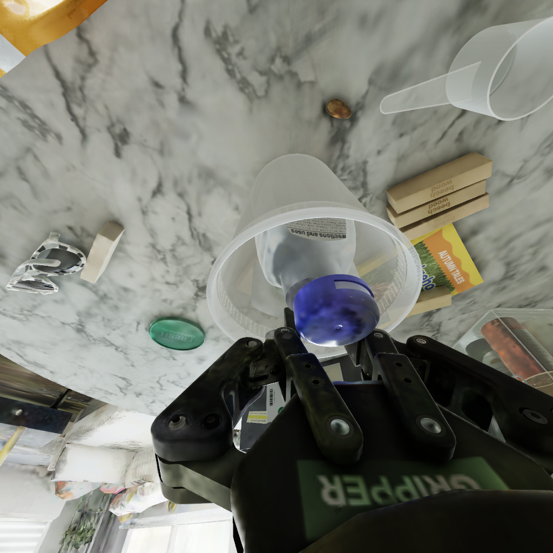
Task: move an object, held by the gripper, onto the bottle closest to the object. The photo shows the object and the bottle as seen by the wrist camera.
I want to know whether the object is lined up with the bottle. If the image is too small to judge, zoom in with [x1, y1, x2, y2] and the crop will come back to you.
[240, 220, 400, 380]
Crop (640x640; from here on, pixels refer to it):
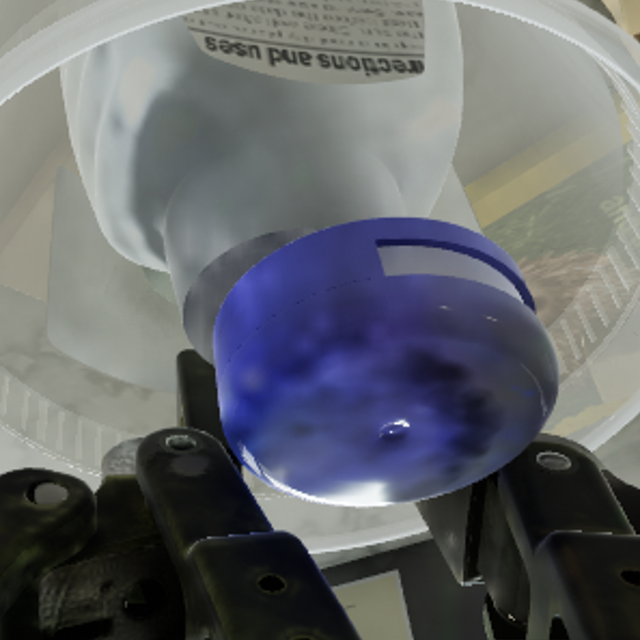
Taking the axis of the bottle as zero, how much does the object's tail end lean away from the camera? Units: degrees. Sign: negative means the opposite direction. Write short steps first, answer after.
If it were straight, the object would be seen about 50° from end-on
It's seen about 51° from end-on
Its tail end leans 51 - 50 = 1° farther from the camera, so its leading end points closer to the camera
Answer: 1
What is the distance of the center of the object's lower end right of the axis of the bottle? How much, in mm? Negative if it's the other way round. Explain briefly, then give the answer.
Leading end at [367, 329], bottle at [297, 312]
Gap along the axis ≈ 3.4 mm
Pushed straight on, it lands at [362, 310]
Its miss has a component of 64.1 px right
Scale that way ≈ 7.71 px/mm
Offset = 64.1 / 7.71 = 8.3 mm
Answer: 8.3
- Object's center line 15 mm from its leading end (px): [392, 426]
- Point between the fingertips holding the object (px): [302, 397]
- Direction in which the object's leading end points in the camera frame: [-0.03, -0.68, 0.73]
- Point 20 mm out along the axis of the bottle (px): [321, 439]
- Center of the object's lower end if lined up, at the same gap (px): [301, 332]
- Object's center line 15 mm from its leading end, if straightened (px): [392, 425]
